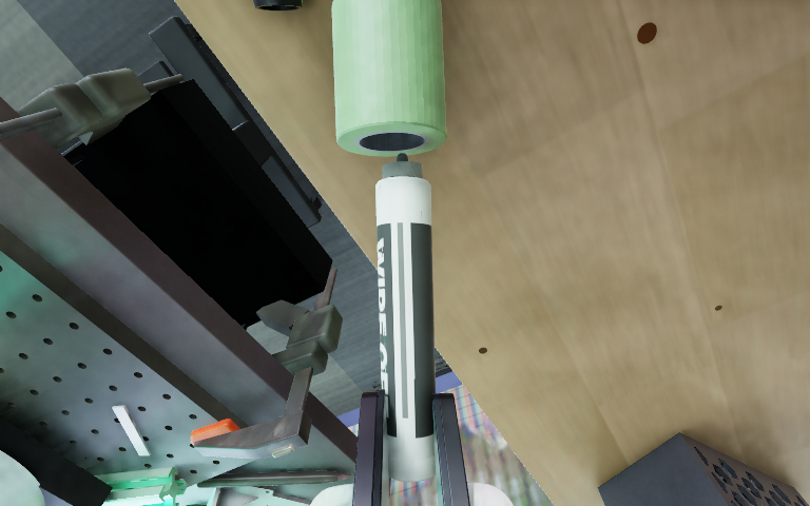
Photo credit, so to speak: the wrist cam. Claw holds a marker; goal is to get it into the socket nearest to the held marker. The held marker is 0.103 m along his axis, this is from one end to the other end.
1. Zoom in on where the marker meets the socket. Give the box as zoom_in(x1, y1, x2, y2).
zoom_in(290, 60, 540, 310)
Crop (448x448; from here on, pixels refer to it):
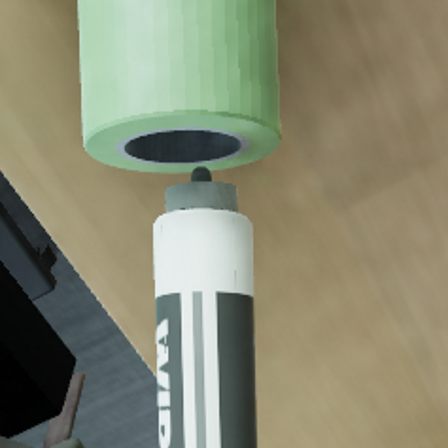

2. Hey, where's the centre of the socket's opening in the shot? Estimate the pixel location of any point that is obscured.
x=182, y=147

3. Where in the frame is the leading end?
x=200, y=166

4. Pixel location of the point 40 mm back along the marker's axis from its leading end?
x=206, y=388

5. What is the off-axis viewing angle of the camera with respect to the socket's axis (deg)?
73°

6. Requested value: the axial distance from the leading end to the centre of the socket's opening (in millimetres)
2.3 mm

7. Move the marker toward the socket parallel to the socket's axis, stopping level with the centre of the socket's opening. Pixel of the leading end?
x=200, y=153

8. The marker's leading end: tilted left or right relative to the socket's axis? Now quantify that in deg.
right, 1°

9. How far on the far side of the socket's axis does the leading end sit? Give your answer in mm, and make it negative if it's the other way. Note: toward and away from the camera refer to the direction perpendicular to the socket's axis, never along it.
4.0

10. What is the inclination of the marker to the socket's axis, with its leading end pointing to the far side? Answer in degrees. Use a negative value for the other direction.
0

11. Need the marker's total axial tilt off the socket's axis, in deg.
1°
